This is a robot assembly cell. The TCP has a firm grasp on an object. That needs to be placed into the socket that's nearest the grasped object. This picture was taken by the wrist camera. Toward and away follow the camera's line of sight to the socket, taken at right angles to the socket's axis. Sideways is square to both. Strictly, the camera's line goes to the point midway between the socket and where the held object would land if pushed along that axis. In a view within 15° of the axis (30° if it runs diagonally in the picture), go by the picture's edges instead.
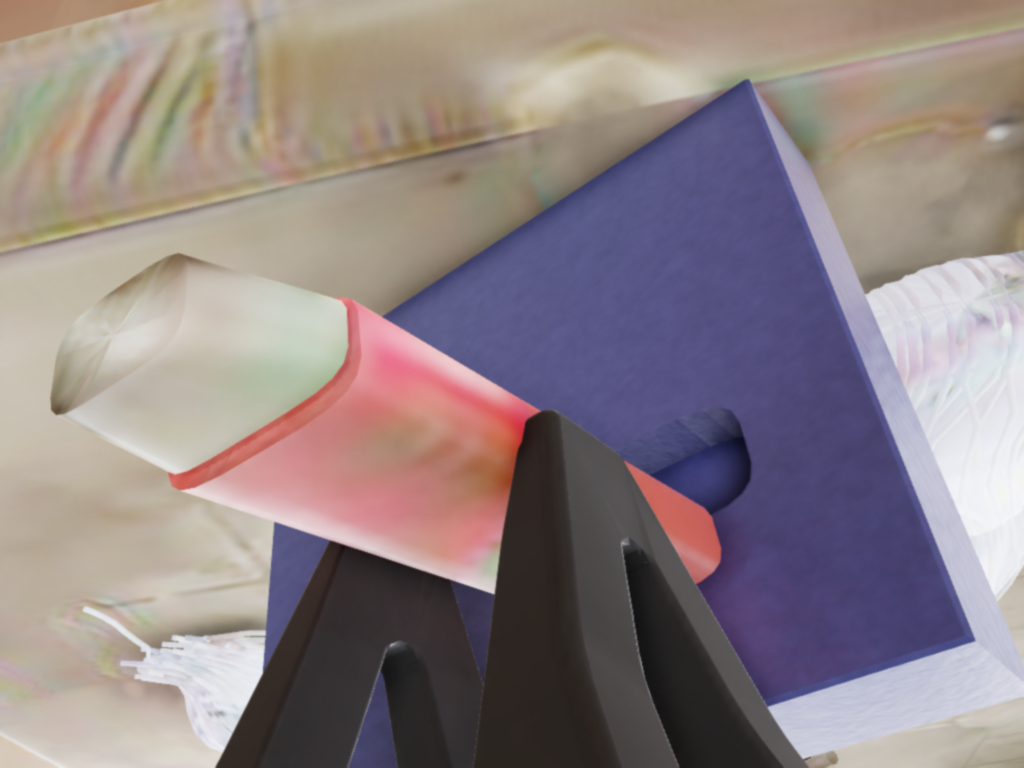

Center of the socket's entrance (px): (652, 484)
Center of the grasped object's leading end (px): (637, 565)
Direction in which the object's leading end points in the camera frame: [0.59, 0.36, 0.72]
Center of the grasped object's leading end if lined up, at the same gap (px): (641, 475)
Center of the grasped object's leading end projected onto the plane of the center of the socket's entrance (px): (649, 572)
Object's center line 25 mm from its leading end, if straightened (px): (527, 500)
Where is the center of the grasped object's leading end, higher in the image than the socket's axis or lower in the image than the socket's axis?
Lower
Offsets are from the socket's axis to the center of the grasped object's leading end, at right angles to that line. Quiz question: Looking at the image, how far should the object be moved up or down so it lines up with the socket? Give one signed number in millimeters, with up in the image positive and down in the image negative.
+10.9 mm
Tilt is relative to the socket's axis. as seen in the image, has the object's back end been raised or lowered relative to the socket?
it's been lowered.
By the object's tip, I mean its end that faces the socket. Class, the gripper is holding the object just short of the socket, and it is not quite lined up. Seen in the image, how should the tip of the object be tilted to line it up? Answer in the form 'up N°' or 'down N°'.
down 3°
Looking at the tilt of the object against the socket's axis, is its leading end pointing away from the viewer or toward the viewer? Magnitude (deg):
Away, 5°
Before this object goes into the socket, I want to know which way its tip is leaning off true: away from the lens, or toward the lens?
Away from the lens
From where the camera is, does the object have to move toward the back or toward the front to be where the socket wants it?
back
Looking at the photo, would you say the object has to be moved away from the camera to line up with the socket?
Yes
